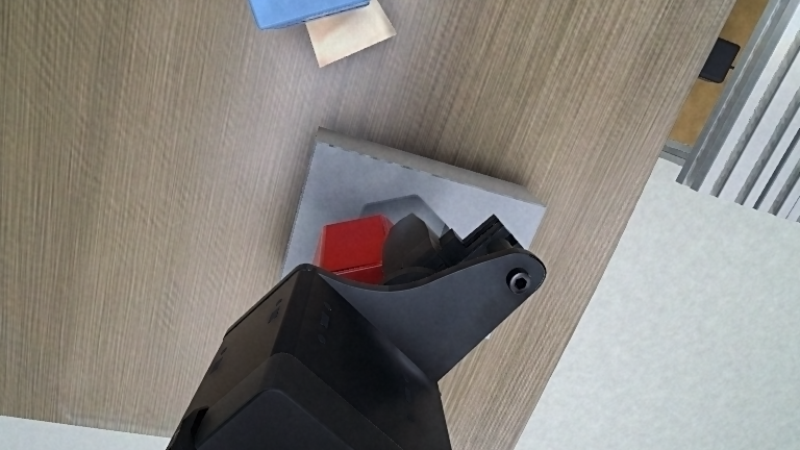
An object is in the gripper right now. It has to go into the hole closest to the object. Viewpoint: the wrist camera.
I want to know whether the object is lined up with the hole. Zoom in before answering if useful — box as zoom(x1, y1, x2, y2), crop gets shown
zoom(210, 90, 530, 410)
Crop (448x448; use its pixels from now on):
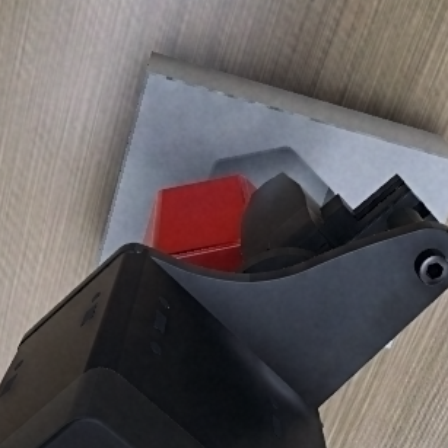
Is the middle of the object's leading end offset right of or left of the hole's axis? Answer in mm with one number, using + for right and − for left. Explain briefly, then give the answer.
Leading end at (216, 245), hole at (264, 211)
Gap along the axis ≈ 24.9 mm
Pushed straight in, it lands at (213, 209)
Its miss has a component of 50.5 px left
Scale that way ≈ 3.22 px/mm
Offset = 50.5 / 3.22 = 15.7 mm
Final answer: -15.7
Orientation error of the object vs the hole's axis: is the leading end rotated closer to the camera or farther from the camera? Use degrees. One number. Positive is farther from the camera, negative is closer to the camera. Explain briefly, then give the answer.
Leading end at (216, 245)
10 mm back along its center line: (218, 262)
If it were straight, that would be at (218, 262)
The difference has a component of 0.2 px closer to the camera
At about 3.37 px/mm, that's 0.2 / 3.37 = 0.1 mm
Its tail end leans asin(0.1 / 10) = 1° that way, so its leading end points farther from the camera
Final answer: 1
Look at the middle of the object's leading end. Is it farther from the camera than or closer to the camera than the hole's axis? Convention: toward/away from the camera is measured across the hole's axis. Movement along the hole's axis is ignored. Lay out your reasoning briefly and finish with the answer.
Leading end at (216, 245), hole at (264, 211)
Gap along the axis ≈ 24.9 mm
Pushed straight in, it lands at (213, 209)
Its miss has a component of 11.2 px closer to the camera
Scale that way ≈ 2.93 px/mm
Offset = 11.2 / 2.93 = 3.8 mm
Final answer: Closer
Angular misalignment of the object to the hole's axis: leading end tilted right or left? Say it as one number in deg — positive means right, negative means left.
0
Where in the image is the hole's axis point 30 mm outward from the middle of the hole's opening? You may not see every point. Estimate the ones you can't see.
(276, 255)
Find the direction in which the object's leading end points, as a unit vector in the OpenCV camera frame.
[-0.11, -0.37, 0.92]
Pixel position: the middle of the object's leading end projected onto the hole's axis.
(274, 247)
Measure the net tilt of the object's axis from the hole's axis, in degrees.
0
